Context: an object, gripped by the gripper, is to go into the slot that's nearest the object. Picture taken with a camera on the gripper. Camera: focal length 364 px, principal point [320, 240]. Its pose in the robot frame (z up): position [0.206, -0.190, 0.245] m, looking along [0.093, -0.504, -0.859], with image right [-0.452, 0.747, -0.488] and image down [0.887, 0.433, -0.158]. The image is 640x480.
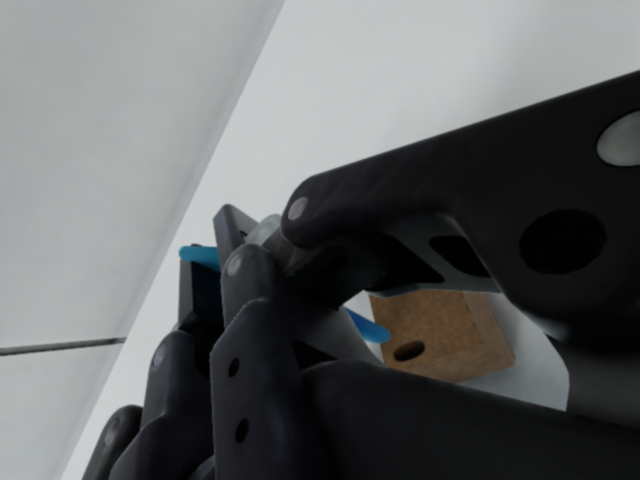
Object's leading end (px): [386, 339]
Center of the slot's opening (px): [408, 351]
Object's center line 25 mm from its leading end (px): [354, 324]
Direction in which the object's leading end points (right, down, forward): [0.64, 0.43, 0.64]
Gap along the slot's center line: 11 mm
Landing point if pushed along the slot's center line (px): [397, 345]
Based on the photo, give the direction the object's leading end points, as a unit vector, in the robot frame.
[0.15, 0.34, -0.93]
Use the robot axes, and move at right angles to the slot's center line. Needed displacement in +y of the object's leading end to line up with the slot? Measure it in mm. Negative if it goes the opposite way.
+6
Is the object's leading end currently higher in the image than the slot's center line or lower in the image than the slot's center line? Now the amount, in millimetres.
0 mm
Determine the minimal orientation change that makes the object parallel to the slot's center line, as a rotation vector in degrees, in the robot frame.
[0, 0, 0]
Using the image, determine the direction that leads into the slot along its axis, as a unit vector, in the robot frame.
[0.16, 0.33, -0.93]
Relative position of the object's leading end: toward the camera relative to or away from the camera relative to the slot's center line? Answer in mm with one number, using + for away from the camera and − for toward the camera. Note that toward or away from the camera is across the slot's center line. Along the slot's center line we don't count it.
+6
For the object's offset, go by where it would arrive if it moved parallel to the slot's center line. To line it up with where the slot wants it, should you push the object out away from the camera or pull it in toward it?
Pull in
